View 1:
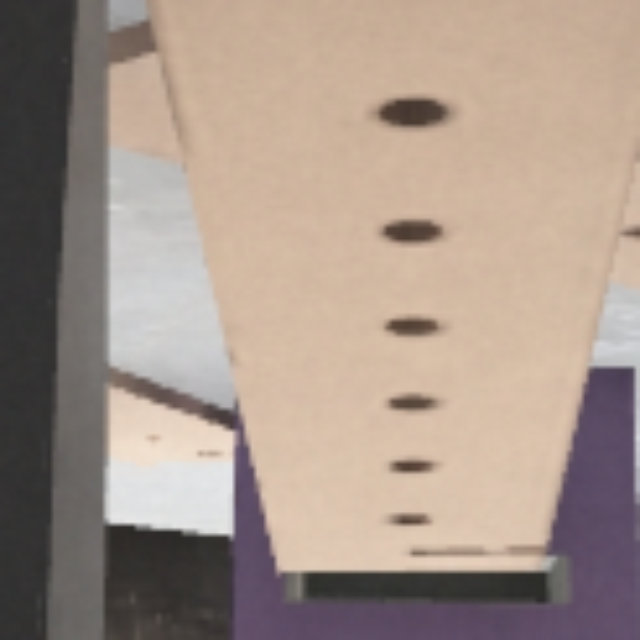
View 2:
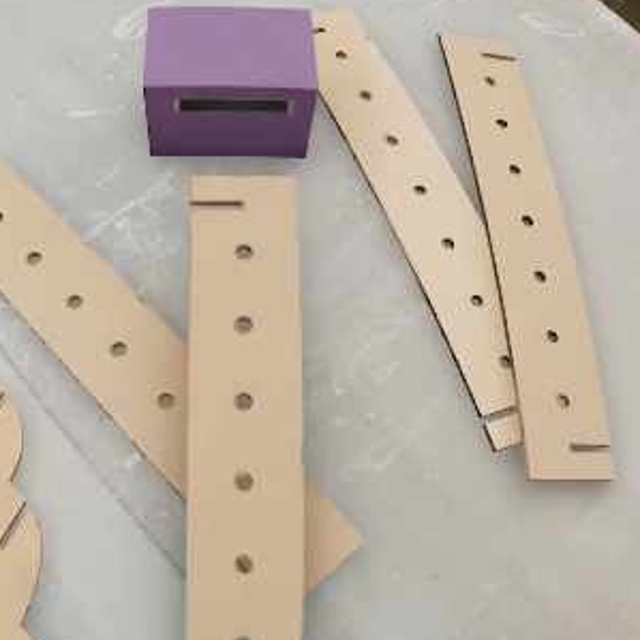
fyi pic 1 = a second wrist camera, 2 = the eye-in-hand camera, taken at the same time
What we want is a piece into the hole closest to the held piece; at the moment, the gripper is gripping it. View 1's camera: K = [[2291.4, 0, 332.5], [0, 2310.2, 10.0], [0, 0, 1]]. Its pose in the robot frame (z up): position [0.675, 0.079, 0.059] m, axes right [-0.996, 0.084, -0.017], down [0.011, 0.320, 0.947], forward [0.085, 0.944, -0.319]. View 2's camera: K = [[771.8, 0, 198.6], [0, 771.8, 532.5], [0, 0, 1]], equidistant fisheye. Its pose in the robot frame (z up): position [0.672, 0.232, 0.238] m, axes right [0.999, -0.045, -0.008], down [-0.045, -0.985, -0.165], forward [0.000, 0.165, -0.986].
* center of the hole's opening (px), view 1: (426, 577)
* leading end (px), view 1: (409, 559)
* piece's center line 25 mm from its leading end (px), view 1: (409, 511)
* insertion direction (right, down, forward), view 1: [0.03, 0.32, 0.95]
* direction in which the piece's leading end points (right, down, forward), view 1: [0.03, 0.44, 0.90]
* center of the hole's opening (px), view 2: (233, 105)
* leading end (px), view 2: (242, 178)
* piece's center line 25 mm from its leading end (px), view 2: (243, 247)
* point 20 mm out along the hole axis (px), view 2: (234, 149)
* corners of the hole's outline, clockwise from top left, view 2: (178, 99), (289, 101), (287, 112), (179, 111)
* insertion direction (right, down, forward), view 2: [0.01, -0.99, 0.17]
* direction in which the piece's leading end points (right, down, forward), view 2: [0.01, -1.00, 0.04]
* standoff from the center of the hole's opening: 32.3 mm
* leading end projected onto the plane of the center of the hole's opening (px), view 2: (241, 104)
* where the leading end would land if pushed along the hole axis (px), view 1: (409, 581)
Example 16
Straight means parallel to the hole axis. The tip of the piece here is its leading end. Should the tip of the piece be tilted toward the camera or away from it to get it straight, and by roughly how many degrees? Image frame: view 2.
Away from the camera, 7°
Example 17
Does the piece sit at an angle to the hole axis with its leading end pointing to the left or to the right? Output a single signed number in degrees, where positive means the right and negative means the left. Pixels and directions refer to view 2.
0
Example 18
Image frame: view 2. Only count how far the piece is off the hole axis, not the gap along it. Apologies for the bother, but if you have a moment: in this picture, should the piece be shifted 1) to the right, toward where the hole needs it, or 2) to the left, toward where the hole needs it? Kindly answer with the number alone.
2
